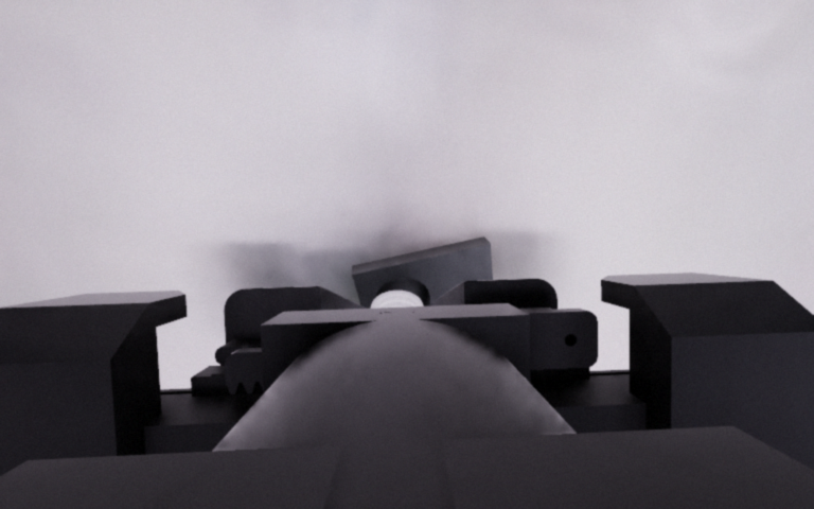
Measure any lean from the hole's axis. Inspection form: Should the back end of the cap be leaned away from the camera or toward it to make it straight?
The back end should be leaned 14° toward the camera.

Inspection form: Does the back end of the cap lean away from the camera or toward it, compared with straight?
The back end leans 14° away from the camera.

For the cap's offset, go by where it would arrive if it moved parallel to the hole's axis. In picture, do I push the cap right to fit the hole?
Yes

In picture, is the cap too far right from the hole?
No

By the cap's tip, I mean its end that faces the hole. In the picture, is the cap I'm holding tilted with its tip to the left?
No

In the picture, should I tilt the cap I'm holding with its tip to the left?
Yes
